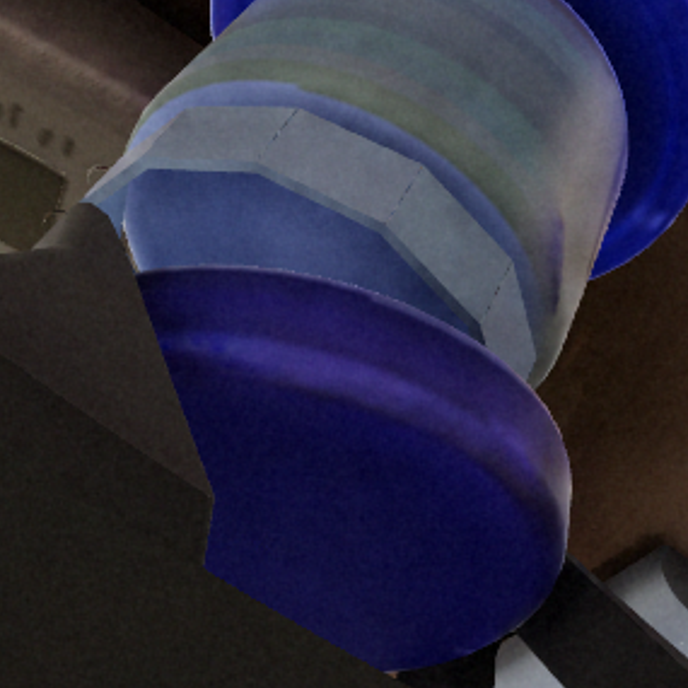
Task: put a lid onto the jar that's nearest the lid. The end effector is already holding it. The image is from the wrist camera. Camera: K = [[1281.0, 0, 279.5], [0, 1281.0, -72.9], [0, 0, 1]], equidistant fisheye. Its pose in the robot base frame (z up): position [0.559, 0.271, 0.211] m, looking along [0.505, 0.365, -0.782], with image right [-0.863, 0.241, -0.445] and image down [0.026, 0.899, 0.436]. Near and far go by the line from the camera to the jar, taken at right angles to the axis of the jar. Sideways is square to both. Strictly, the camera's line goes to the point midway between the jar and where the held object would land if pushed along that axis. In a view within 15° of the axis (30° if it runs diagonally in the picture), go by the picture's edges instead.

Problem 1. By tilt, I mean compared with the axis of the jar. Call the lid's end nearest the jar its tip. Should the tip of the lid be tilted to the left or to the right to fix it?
The tip should be tilted to the right.
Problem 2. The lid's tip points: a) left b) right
a
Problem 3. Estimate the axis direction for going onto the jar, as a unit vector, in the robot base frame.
[0.00, 0.00, -1.00]
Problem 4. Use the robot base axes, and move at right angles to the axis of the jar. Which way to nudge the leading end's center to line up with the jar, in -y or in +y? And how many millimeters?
-y, 5.4 mm
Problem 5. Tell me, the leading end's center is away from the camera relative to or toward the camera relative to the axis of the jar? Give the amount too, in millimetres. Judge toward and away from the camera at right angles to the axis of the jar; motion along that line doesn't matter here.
Away, 1.3 mm
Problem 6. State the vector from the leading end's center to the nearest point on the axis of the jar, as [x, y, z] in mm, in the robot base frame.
[5.2, -5.4, 0.0]
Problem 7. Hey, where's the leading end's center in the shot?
[290, 448]
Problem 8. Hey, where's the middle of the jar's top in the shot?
[271, 352]
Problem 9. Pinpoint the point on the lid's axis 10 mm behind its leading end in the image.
[271, 523]
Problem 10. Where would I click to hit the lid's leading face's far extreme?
[211, 565]
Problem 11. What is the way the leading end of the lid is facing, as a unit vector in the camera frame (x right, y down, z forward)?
[0.20, -0.48, 0.85]
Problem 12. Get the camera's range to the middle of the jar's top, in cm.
14.2 cm
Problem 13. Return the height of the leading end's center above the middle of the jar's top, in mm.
8.4 mm
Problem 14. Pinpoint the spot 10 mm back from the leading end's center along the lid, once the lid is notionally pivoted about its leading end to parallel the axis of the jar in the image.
[247, 516]
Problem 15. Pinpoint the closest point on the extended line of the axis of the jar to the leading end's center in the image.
[235, 405]
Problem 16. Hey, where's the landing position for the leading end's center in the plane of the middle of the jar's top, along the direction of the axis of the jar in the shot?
[324, 394]
